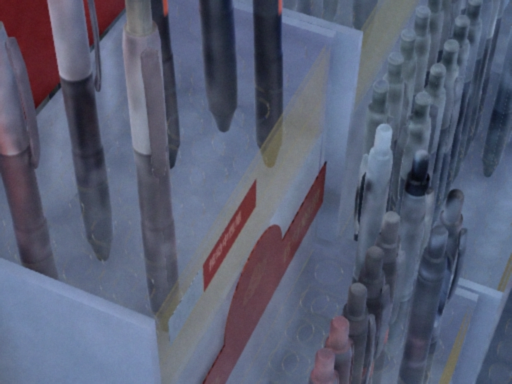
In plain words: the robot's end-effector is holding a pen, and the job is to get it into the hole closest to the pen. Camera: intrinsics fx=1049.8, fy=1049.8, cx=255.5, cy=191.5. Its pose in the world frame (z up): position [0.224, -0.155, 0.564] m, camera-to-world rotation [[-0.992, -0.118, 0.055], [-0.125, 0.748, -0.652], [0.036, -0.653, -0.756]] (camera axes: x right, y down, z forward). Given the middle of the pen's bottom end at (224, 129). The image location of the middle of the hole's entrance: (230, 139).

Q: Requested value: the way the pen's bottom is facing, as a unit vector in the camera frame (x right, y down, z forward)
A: [0.02, 0.59, 0.81]
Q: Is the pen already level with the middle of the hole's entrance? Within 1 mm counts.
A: no
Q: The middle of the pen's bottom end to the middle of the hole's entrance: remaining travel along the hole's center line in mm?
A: 4 mm
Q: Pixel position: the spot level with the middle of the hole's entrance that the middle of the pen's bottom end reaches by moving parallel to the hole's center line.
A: (223, 138)
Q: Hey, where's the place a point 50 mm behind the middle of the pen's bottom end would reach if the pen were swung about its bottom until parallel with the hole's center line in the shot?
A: (226, 15)
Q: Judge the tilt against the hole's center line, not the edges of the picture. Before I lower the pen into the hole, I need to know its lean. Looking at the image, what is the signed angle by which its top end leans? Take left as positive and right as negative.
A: 3°
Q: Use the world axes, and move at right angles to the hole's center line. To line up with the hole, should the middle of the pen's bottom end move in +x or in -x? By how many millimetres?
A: -x, 2 mm
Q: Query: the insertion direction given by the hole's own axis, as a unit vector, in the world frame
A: [0.00, 0.00, -1.00]
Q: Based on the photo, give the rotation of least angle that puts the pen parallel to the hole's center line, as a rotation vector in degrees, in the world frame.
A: [5, -2, 0]
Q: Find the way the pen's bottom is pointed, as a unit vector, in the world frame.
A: [-0.04, -0.09, -0.99]
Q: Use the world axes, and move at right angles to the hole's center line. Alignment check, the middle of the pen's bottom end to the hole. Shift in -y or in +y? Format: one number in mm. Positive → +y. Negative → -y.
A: 0
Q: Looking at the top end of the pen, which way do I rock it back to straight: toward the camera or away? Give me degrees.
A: Away from the camera, 5°
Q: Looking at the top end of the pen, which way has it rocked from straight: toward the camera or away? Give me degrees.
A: Toward the camera, 5°
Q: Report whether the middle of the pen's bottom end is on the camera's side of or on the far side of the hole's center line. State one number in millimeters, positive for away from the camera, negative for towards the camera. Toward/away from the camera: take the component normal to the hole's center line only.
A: 1
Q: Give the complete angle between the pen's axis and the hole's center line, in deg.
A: 6°
